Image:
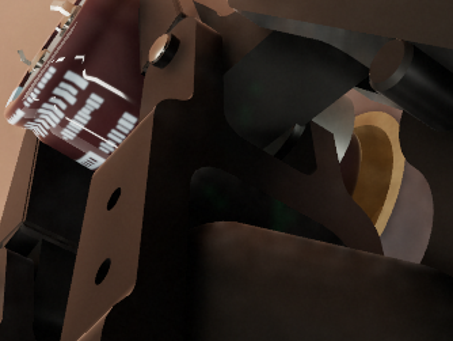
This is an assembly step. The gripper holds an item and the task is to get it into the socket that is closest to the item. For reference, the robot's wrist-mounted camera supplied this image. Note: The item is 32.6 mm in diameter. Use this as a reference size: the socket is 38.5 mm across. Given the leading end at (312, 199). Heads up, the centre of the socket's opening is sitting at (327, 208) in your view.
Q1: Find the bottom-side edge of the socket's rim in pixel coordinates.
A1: (276, 295)

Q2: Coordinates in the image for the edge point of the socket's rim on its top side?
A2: (376, 126)

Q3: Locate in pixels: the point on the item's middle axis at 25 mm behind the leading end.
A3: (212, 137)

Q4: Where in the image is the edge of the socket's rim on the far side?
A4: (294, 187)

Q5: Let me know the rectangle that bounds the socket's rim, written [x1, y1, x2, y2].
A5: [268, 125, 393, 302]

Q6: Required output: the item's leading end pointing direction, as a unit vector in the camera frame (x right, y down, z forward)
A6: [0.78, 0.56, 0.28]

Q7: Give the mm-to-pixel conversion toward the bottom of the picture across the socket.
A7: 5.1

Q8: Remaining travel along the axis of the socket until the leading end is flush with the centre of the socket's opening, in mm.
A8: 2.3 mm

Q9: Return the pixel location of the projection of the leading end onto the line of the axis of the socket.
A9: (318, 203)

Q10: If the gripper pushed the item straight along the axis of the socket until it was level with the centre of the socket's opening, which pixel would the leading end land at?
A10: (321, 204)

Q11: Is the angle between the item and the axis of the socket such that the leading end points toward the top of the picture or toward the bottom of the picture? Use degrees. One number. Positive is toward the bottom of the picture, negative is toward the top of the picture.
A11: -1

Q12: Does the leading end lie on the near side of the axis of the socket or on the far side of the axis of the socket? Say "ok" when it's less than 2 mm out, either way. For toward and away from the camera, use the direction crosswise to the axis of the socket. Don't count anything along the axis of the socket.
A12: Far side

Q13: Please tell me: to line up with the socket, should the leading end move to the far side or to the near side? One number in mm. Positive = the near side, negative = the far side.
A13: 3.3

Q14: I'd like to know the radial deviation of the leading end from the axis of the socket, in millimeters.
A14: 3.3
